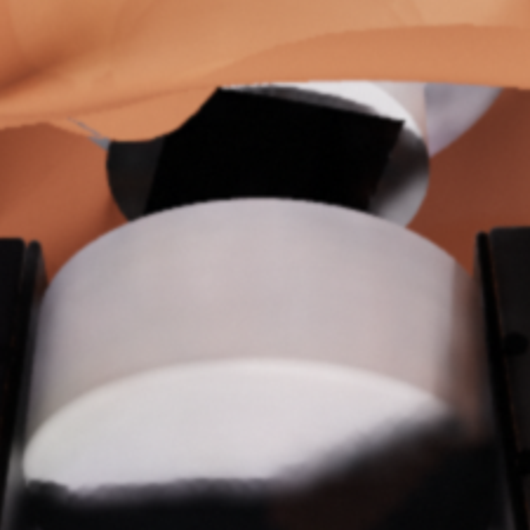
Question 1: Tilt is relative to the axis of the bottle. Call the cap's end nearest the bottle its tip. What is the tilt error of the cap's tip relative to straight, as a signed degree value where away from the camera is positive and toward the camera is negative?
-3°
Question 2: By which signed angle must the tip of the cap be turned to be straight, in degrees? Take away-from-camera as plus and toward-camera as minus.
+3°
